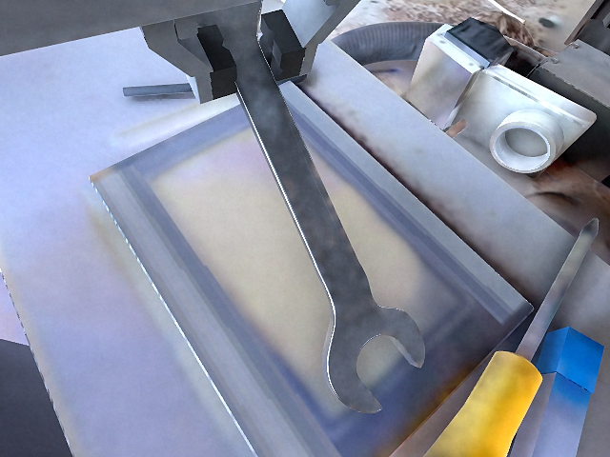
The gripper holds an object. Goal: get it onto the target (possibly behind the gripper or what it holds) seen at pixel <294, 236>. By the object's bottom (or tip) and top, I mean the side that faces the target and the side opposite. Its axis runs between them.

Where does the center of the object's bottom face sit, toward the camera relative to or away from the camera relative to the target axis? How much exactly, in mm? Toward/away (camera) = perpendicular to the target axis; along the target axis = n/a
0.6 mm away

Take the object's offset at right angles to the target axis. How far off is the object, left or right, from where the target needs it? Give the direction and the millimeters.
2.0 mm left

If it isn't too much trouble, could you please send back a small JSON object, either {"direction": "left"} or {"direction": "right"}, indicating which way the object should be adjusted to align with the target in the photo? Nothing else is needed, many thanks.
{"direction": "right"}

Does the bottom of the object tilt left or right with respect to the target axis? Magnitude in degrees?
10.3° left

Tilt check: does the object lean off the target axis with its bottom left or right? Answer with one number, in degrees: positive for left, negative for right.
10.3

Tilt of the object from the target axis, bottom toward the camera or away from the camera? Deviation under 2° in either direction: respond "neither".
away
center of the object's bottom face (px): (290, 176)
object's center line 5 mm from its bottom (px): (292, 172)
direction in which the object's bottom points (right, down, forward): [-0.21, 0.17, 0.96]
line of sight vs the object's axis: 20.8°
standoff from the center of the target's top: 51.2 mm
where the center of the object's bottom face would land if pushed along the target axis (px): (290, 235)
